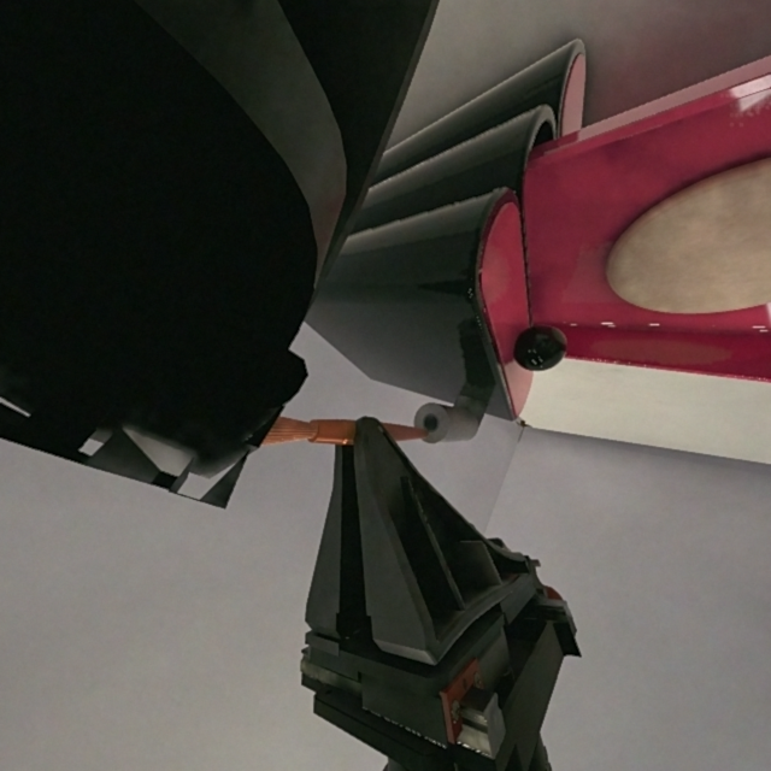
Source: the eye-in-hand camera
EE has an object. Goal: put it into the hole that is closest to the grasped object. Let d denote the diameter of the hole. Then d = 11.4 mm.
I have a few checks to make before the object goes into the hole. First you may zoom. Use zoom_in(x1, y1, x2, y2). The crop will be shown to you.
zoom_in(360, 380, 490, 510)
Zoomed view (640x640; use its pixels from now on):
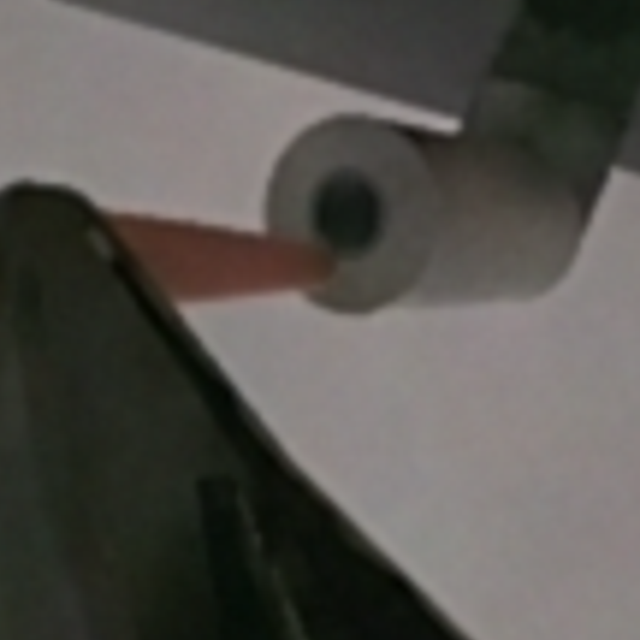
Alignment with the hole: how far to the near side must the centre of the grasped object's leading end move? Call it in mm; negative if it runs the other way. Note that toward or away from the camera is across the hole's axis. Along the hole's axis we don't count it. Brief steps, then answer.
Leading end at x=322, y=266, hole at x=346, y=213
Gap along the axis ≈ 1.0 mm
Pushed straight in, it lands at x=325, y=266
Its miss has a component of 21.1 px to the far side
Scale that way ≈ 6.09 px/mm
Offset = 21.1 / 6.09 = 3.5 mm
Answer: 3.5
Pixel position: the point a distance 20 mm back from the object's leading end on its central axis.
x=245, y=264
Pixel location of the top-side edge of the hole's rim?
x=346, y=173
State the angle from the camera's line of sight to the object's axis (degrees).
30°
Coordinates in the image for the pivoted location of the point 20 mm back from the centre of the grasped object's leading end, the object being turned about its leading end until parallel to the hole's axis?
x=245, y=266
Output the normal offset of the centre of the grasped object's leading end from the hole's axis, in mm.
8.4 mm
